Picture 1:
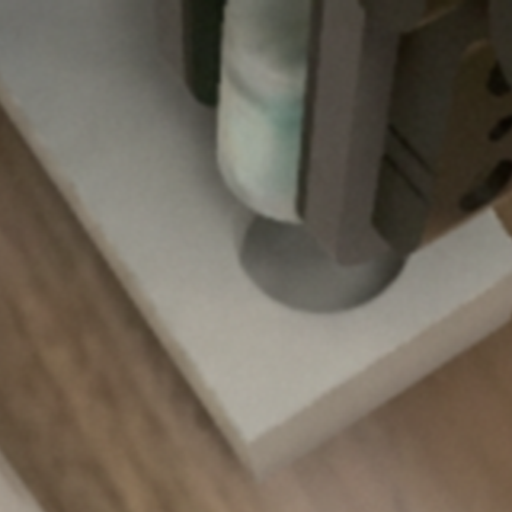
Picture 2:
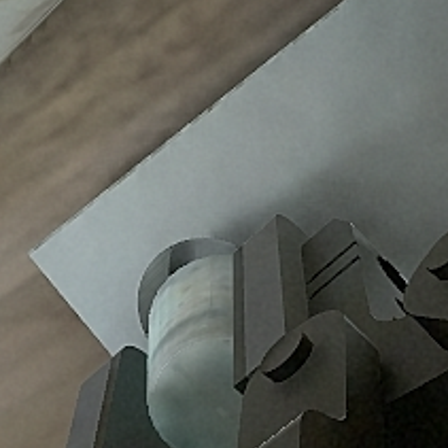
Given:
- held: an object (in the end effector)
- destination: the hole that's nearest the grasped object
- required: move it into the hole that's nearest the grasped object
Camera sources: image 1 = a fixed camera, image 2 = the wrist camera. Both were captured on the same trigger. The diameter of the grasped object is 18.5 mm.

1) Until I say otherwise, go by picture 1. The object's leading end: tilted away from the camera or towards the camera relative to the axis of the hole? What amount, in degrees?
15.6° towards
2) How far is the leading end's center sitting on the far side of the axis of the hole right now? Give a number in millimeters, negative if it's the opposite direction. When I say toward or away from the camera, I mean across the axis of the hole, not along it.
5.0
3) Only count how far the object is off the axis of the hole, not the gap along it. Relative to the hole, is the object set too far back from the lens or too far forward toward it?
Too far back from the lens, 5.0 mm.
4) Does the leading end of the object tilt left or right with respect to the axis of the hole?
left
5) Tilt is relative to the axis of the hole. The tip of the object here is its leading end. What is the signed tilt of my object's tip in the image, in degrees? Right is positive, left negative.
-3.3°
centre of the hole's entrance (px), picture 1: [323, 226]
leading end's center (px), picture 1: [306, 151]
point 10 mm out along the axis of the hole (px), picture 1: [321, 191]
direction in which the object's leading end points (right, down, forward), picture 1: [-0.02, 0.47, 0.88]
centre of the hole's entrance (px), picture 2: [211, 312]
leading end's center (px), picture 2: [226, 326]
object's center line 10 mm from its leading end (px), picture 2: [224, 362]
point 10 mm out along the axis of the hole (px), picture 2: [186, 342]
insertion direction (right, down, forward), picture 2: [0.24, -0.34, 0.91]
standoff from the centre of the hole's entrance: 8.8 mm
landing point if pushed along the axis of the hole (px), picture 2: [247, 300]
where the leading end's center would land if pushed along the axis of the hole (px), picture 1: [308, 183]
